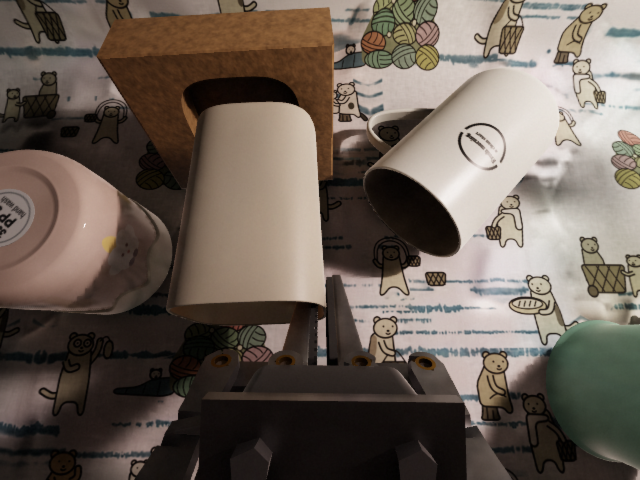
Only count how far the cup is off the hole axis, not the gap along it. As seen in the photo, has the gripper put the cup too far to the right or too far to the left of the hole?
It has put it too far to the right.

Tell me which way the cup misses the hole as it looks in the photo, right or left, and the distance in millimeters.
Right, 9 millimeters

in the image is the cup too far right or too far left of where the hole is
too far right

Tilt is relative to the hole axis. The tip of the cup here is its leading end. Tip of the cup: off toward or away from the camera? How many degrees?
Toward, 8°

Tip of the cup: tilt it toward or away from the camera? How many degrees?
Away, 8°
